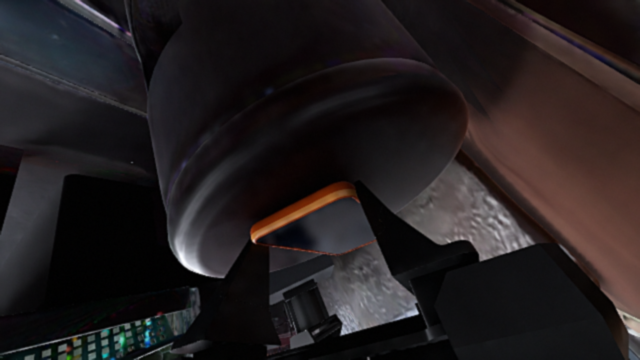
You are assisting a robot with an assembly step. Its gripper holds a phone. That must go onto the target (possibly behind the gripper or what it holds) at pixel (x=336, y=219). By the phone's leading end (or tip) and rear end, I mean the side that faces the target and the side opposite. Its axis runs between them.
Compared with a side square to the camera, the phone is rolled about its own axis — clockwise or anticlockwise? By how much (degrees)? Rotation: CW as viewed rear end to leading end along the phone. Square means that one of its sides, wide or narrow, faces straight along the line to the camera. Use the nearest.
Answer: Anticlockwise, 17 degrees
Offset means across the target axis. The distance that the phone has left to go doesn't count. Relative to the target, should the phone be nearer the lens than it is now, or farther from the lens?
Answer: Farther
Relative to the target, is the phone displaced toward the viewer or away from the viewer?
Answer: Toward the viewer
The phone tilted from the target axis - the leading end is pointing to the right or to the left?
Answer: Right
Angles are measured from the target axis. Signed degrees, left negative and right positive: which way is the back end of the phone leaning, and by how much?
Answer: -8°
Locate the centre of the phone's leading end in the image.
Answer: x=338, y=224
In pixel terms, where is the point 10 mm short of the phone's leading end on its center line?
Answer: x=342, y=234
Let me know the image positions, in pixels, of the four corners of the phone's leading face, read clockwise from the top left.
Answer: x=244, y=226, x=343, y=175, x=392, y=223, x=336, y=246
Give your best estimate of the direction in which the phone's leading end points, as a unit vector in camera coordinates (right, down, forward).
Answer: [-0.28, -0.83, 0.48]
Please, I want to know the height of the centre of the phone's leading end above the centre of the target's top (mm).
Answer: 11.3 mm
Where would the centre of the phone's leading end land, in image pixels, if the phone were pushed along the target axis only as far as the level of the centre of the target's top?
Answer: x=333, y=214
